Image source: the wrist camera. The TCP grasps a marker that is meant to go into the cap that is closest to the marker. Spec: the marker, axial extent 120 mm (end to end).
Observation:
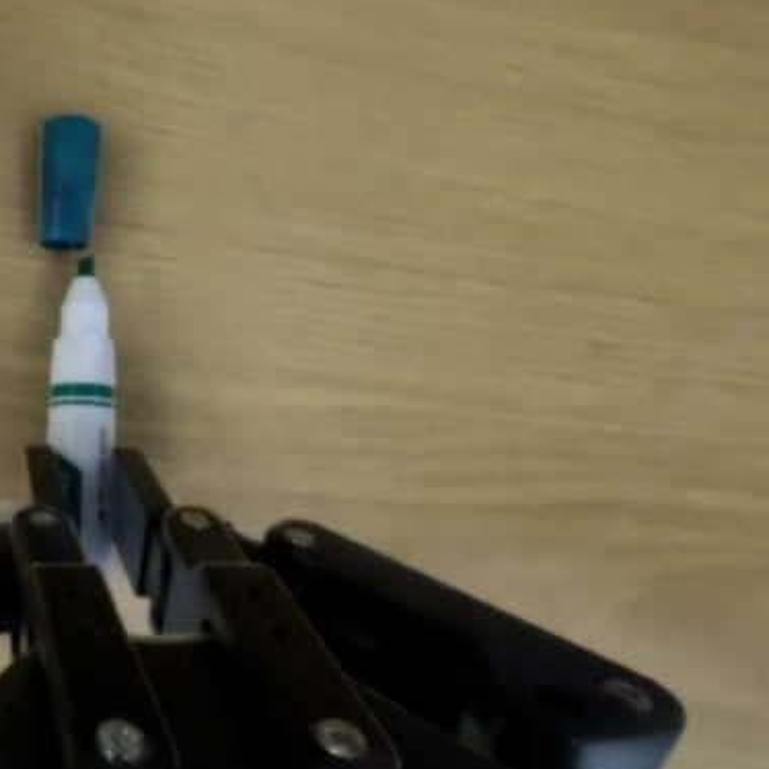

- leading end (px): (87, 254)
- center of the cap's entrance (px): (63, 245)
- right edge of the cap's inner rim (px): (87, 246)
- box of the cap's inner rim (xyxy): [40, 240, 87, 251]
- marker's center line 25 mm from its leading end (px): (85, 344)
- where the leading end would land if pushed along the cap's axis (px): (88, 242)
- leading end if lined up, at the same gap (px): (63, 257)

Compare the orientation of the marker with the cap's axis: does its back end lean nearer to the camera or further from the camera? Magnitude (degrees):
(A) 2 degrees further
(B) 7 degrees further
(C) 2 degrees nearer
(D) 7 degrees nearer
D

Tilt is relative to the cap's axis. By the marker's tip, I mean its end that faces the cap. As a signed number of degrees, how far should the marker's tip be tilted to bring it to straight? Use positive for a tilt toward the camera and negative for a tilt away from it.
+7°

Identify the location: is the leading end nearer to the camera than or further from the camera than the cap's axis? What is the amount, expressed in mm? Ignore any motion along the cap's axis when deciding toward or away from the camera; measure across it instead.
Unclear from this view: somewhere between 14.0 mm nearer and 3.0 mm nearer. I'd look again from closer, or from another side.
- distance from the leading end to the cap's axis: 8.4 mm
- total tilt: 8 degrees
